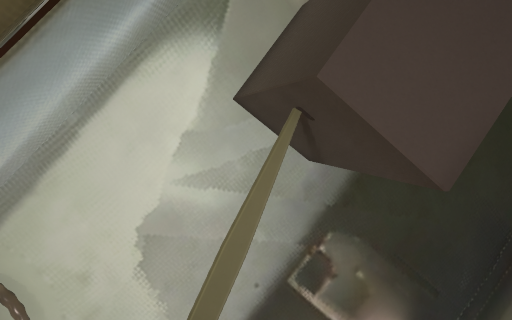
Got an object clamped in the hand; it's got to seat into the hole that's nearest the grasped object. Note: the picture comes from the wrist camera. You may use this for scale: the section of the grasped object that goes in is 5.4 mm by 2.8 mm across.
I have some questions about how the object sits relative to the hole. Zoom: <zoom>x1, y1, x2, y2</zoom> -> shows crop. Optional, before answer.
<zoom>220, 60, 360, 200</zoom>
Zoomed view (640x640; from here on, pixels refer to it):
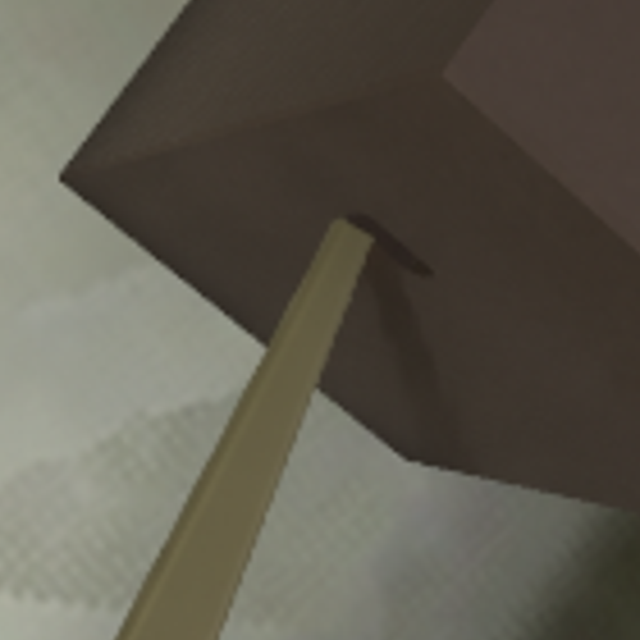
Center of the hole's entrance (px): (390, 245)
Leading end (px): (353, 229)
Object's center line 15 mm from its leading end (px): (252, 451)
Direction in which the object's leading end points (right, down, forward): [0.41, -0.90, 0.11]
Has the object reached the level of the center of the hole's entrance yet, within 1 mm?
Yes
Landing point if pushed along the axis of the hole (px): (362, 216)
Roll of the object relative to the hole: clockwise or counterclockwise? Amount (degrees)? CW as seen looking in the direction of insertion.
5 degrees counterclockwise
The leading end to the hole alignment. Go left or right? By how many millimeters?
2 mm right
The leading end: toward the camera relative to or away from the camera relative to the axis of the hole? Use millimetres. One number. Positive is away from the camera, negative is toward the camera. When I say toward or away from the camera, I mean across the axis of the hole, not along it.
-1
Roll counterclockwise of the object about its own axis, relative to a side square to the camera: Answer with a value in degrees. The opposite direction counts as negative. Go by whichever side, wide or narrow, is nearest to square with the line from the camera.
-15
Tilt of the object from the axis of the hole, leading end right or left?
Left
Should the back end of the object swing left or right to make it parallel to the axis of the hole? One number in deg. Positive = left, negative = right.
11
